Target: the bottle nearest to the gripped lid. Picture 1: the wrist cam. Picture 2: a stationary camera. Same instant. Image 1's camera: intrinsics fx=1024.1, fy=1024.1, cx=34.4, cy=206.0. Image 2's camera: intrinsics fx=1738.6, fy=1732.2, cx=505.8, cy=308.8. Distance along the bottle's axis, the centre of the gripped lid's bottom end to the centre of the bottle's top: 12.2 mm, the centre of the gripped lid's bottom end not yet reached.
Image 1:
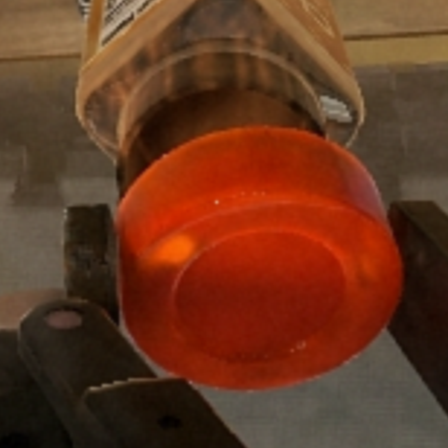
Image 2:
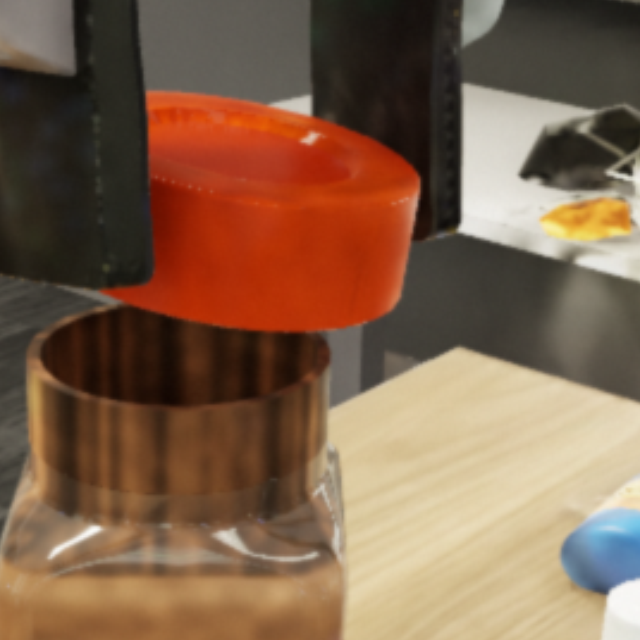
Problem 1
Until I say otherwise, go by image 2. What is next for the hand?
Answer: Tilt the gripped lid's back end 9° left, pivoting on its leading end. Shift the gripped lid 5.1 mm left. Then slide it straight on.
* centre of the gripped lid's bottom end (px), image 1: [245, 235]
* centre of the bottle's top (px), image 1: [222, 177]
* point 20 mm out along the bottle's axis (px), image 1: [227, 243]
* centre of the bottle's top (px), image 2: [180, 351]
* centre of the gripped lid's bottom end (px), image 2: [222, 260]
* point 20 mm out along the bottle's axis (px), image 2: [180, 199]
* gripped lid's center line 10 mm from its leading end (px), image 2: [235, 184]
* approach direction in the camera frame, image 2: [-0.07, 0.93, 0.35]
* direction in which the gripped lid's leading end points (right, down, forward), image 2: [-0.22, 0.92, 0.33]
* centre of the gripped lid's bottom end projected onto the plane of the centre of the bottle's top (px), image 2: [221, 352]
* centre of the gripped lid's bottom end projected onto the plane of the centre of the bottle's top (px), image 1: [241, 195]
